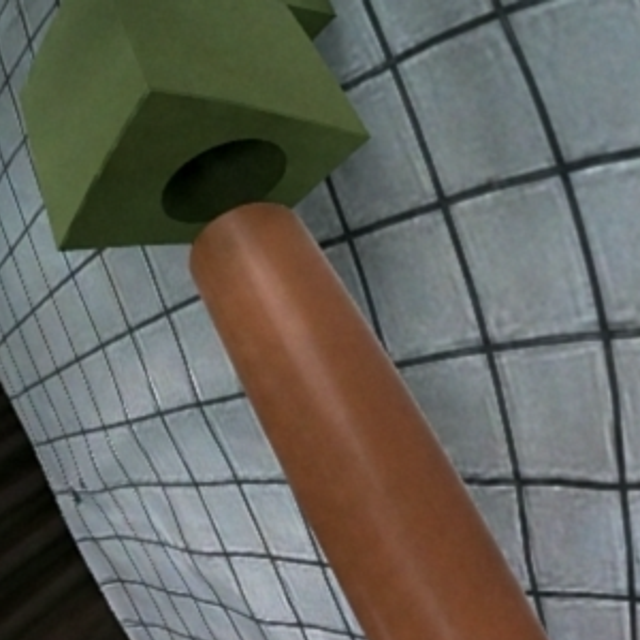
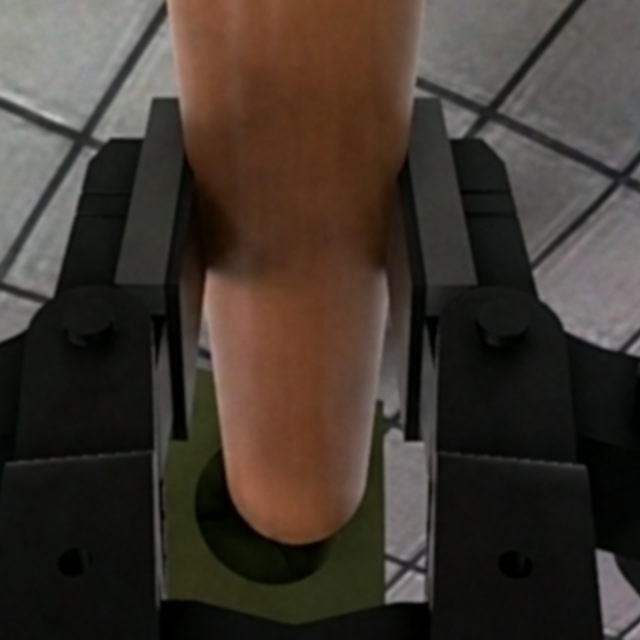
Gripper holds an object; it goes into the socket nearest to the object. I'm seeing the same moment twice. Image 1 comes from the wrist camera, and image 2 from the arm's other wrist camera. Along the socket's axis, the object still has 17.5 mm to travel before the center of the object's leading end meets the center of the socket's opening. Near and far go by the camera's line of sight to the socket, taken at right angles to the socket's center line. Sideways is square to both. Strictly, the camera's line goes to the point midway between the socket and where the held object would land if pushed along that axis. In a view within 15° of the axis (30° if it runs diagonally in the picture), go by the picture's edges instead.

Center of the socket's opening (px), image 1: (224, 183)
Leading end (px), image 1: (245, 247)
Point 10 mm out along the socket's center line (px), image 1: (240, 217)
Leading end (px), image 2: (296, 472)
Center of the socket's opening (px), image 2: (268, 507)
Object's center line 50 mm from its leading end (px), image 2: (297, 370)
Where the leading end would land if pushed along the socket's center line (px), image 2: (274, 513)
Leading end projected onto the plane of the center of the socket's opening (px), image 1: (218, 187)

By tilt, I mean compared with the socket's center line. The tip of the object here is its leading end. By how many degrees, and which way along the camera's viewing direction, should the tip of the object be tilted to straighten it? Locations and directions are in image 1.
16° toward the camera

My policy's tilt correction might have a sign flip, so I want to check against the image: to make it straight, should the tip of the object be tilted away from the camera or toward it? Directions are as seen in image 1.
The tip should be tilted toward the camera.

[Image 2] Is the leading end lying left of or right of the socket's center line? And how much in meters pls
Right, 0.0016 m

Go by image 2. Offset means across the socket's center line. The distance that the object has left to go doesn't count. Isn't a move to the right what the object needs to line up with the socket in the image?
No
